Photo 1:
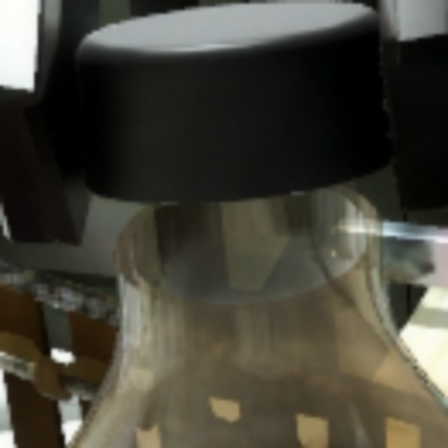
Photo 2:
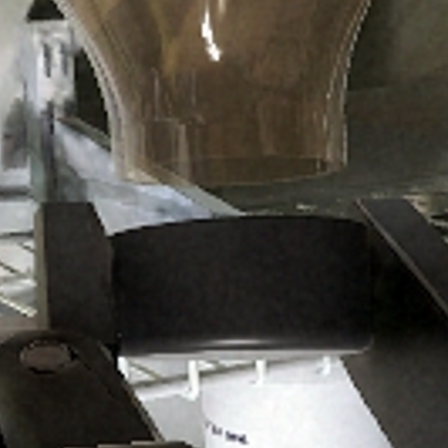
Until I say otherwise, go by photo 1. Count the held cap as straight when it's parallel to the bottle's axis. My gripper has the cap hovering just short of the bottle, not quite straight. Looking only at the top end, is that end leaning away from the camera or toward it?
Away from the camera.
